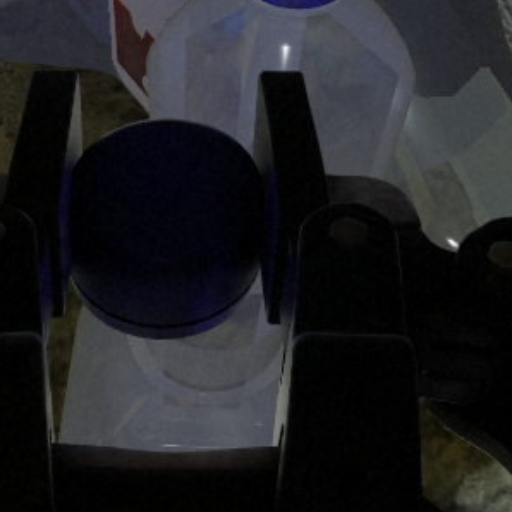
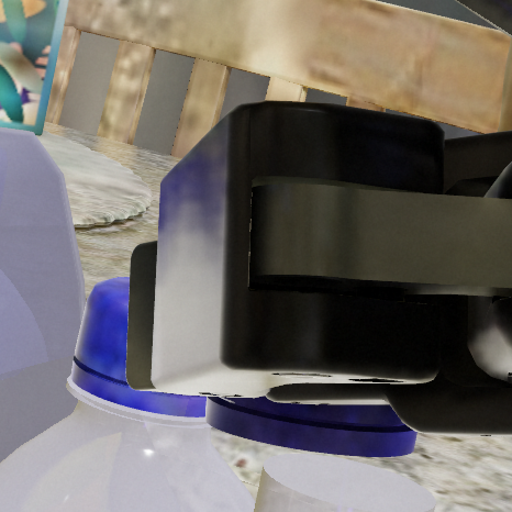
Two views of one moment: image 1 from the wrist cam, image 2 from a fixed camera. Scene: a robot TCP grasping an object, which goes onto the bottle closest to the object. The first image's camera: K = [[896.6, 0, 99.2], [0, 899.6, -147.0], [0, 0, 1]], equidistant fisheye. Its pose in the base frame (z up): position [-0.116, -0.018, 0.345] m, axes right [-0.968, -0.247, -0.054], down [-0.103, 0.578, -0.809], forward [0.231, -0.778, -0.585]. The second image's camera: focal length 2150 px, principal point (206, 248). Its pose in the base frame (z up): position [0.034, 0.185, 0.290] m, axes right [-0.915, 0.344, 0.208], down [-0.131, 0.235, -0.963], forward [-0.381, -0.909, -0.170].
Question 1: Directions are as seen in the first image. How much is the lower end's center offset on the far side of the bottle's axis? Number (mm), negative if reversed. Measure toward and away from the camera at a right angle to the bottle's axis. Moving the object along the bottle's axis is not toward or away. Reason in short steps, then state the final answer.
The first image: lower end at (164, 259), bottle at (218, 280)
The second image: lower end at (309, 434), bottle at (349, 481)
Let g be the gap along the axis, d the offset away from the first image's camera, and s the offset to the right in the first image
s ≈ -8.9 mm
In the first image it looks 2.6 mm out along the axis: 0.45 g + 0.89 d + 0.06 s = 2.6
In the second image it looks 5.2 mm out along the axis: 0.97 g + 0.21 d + 0.15 s = 5.2
Solving: g = 6.7 mm, d = 0.1 mm
So: +0.1
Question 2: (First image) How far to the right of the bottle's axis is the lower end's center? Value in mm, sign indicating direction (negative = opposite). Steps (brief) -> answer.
Lower end at (164, 259), bottle at (218, 280)
Gap along the axis ≈ 6.8 mm
Pushed straight on, it lands at (164, 277)
Its miss has a component of 53.8 px left
Scale that way ≈ 6.02 px/mm
Offset = 53.8 / 6.02 = 8.9 mm
So: -8.9
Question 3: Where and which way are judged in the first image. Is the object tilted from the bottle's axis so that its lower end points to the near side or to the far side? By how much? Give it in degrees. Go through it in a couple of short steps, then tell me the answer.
If it were straight, the object would be seen about 28° from end-on
It's seen about 35° from end-on
Its rear end leans 35 - 28 = 7° to the far side, so its lower end points to the near side
So: 7 degrees to the near side
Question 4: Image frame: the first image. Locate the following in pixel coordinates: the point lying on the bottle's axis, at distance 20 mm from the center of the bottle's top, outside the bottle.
(225, 220)
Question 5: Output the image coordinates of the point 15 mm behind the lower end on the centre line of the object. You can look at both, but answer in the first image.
(164, 202)
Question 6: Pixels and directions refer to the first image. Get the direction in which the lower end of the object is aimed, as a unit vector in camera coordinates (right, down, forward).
[0.05, 0.87, 0.49]
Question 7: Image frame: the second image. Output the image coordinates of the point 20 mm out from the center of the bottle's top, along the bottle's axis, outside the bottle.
(379, 352)
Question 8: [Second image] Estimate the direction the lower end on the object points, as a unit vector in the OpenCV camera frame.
[-0.15, 0.99, 0.08]
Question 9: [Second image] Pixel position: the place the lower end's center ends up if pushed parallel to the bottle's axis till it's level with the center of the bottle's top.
(298, 479)
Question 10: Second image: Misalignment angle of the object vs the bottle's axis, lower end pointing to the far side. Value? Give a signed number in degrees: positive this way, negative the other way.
-5
